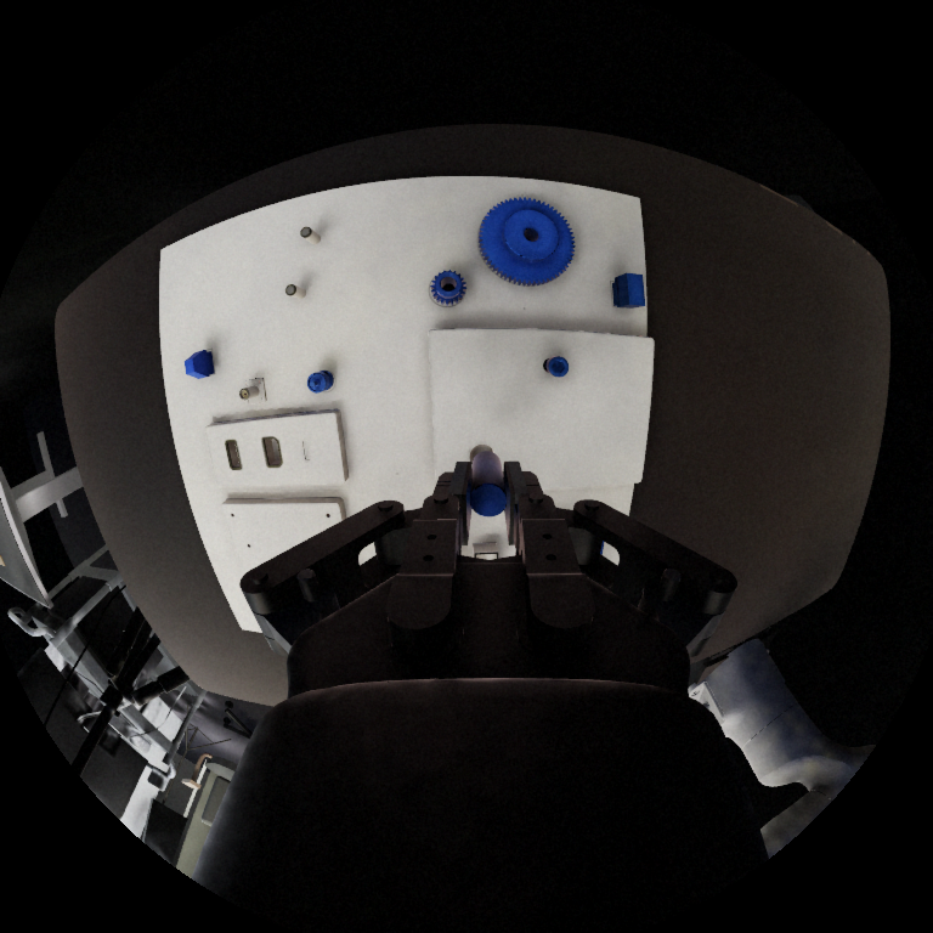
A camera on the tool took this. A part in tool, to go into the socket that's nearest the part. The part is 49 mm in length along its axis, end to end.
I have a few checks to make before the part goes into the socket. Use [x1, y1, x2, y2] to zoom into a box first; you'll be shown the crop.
[420, 400, 550, 530]
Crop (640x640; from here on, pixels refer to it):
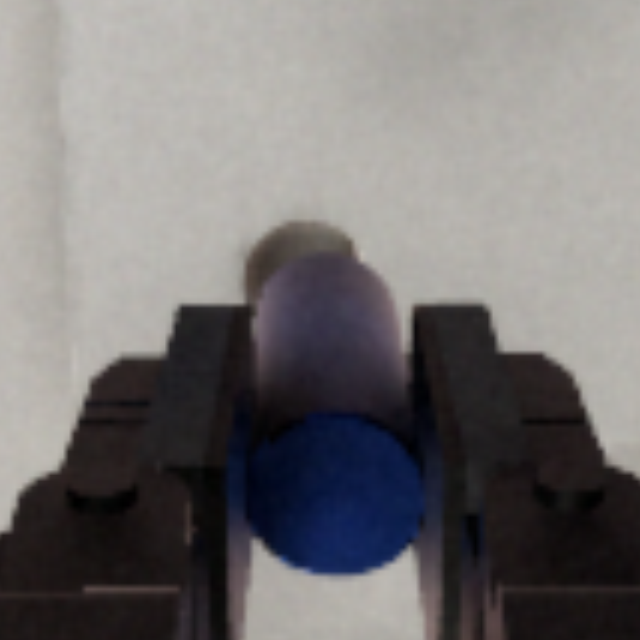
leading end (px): [327, 318]
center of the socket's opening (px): [305, 283]
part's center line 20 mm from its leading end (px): [331, 379]
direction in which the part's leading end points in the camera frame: [0.04, -0.31, 0.95]
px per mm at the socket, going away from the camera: 7.2
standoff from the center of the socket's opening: 32.6 mm
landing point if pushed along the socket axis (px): [302, 237]
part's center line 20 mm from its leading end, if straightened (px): [346, 383]
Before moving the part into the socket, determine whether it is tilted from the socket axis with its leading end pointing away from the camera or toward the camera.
away
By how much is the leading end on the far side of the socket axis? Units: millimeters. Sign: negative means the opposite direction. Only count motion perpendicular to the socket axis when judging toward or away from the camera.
-6.1
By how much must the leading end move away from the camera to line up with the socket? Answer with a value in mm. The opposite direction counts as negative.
6.1
